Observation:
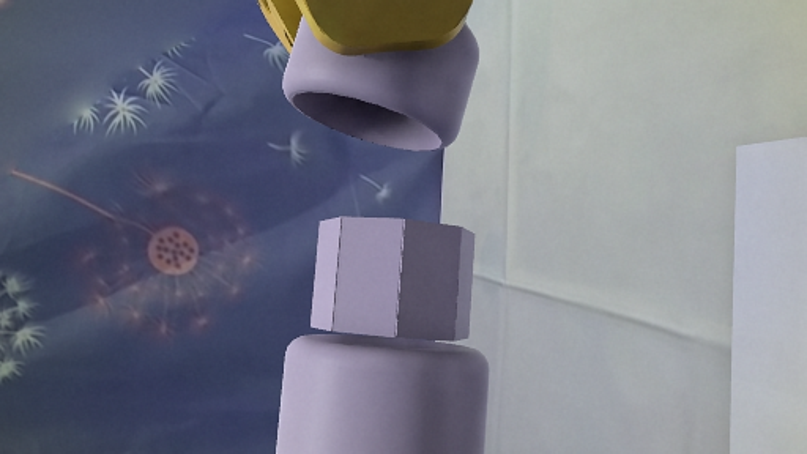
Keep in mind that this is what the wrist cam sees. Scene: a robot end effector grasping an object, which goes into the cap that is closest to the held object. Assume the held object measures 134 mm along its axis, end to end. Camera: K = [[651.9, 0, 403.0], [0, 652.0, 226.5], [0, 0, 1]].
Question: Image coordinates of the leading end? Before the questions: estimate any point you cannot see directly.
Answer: [398, 227]
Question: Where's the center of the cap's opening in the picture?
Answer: [367, 123]
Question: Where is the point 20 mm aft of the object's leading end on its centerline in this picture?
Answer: [383, 416]
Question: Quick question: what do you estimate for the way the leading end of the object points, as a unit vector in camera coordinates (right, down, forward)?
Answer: [0.08, -0.99, 0.11]
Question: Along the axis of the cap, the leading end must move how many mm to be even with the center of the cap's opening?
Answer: 11.5 mm
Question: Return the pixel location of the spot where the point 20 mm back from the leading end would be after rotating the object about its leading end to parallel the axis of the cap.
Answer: [346, 409]
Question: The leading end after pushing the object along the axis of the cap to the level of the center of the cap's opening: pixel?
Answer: [426, 127]
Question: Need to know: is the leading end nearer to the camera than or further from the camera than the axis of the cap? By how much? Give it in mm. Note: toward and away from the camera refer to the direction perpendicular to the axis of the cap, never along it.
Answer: nearer, 5.8 mm
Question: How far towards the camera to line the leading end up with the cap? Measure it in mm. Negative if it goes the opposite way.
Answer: -5.8
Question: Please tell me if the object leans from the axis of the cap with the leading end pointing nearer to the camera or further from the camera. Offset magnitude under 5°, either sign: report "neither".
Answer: neither
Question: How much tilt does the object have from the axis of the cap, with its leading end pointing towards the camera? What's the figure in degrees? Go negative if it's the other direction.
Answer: -1.1
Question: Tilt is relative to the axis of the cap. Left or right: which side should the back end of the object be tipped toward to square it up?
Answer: Left
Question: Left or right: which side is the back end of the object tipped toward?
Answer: Right
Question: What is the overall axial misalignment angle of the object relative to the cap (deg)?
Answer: 11.2°
